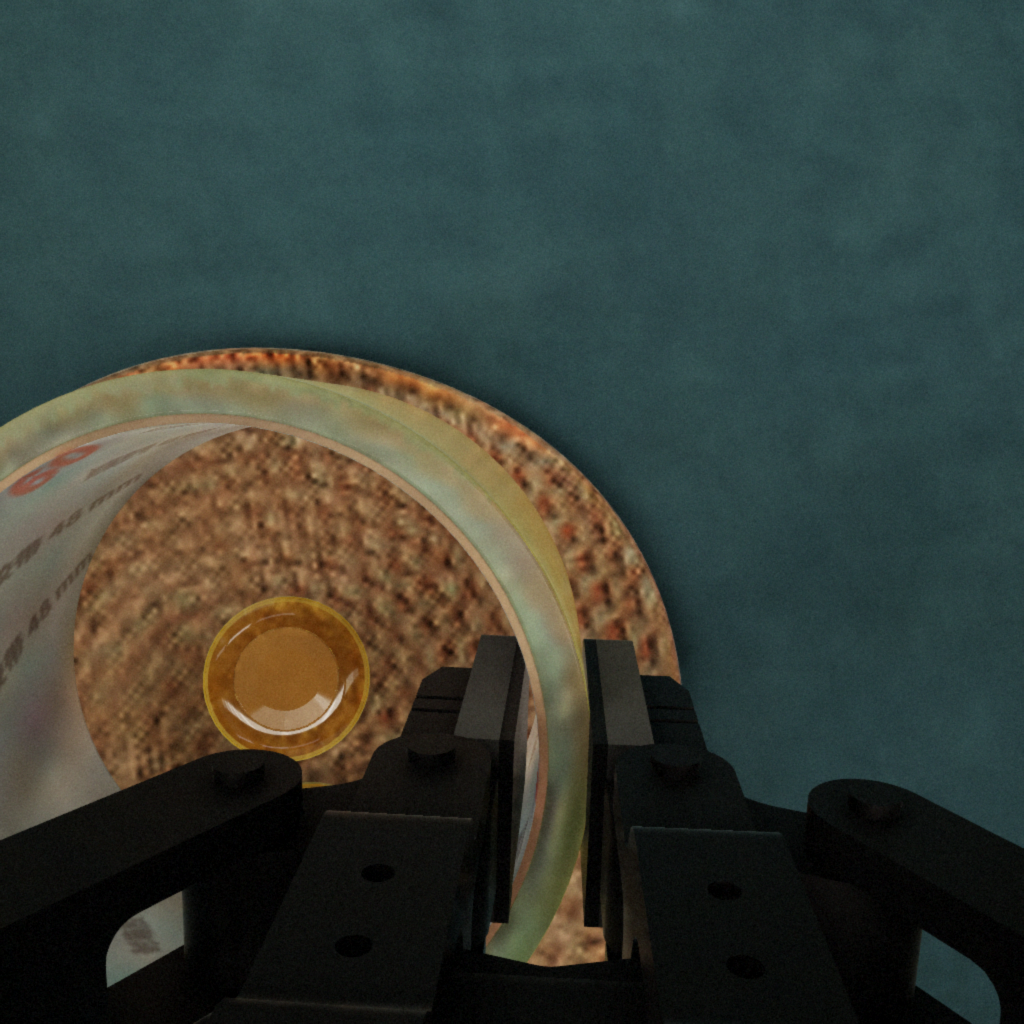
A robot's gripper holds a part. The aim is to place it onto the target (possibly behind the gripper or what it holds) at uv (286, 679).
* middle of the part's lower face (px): [306, 657]
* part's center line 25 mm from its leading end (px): [268, 695]
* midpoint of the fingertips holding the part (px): [553, 724]
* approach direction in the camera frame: [-0.15, 0.11, 0.98]
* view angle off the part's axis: 17 degrees
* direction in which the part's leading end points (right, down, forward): [0.03, -0.09, 1.00]
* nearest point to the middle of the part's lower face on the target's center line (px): [279, 684]
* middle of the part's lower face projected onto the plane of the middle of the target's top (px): [310, 655]
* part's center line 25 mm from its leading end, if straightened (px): [301, 661]
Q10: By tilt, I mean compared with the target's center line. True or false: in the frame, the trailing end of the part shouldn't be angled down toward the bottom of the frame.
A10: True
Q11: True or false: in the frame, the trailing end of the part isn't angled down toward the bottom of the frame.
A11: False
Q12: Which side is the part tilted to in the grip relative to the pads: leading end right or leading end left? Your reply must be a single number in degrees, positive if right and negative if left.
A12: -1
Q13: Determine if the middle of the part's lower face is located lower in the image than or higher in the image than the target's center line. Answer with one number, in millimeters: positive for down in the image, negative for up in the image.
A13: -4.3
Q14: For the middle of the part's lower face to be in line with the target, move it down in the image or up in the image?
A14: down
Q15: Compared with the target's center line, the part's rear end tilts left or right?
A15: left
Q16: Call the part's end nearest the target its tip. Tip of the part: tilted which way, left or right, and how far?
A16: 10° to the right
